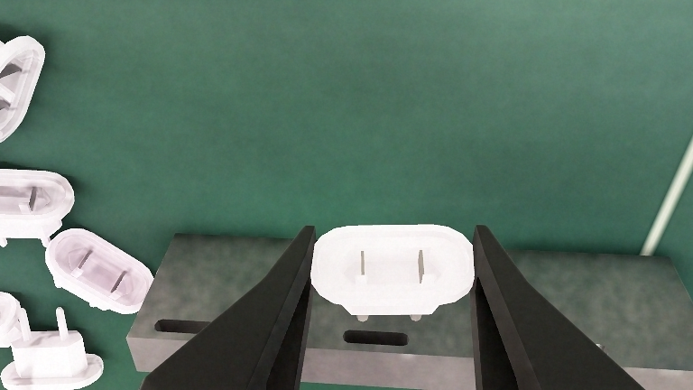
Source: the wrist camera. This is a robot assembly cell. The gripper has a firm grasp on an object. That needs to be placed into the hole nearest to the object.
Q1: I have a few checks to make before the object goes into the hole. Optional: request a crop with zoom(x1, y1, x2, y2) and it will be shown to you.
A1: zoom(300, 160, 530, 390)
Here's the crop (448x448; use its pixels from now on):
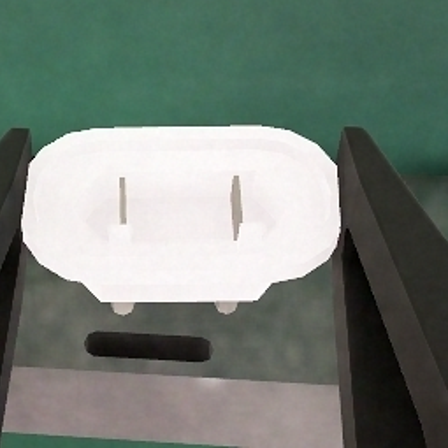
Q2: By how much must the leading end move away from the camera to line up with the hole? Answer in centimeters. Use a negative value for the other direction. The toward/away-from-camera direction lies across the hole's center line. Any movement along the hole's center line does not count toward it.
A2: +0.2
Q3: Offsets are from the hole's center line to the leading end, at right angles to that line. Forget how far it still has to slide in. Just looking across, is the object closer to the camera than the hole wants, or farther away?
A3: closer
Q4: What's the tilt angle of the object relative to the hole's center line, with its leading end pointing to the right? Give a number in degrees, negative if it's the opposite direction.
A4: 0.0
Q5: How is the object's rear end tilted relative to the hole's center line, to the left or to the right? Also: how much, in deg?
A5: 0.0°
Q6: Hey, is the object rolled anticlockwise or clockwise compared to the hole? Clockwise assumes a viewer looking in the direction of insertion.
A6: anticlockwise
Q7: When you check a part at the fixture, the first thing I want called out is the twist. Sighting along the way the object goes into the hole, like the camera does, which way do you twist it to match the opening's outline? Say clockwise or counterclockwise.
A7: clockwise
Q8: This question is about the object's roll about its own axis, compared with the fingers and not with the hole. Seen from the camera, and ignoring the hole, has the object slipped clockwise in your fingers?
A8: No
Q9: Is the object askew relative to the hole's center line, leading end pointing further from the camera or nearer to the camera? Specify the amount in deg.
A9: 17.8° further
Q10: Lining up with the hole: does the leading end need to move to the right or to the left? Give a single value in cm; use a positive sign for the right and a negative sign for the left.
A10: -0.4
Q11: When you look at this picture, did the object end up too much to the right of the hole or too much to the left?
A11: right
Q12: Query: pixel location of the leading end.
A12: (174, 307)
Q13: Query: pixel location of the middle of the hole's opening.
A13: (148, 346)
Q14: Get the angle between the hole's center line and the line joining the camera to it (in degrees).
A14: 39.9
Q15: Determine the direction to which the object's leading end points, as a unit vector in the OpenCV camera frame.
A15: [0.03, 0.58, 0.82]
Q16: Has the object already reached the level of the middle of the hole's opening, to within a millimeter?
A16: no
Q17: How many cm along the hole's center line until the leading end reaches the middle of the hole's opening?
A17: 1.3 cm
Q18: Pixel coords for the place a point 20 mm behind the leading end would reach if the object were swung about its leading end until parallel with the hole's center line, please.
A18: (178, 223)
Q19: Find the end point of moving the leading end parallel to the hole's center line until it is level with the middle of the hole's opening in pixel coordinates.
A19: (171, 358)
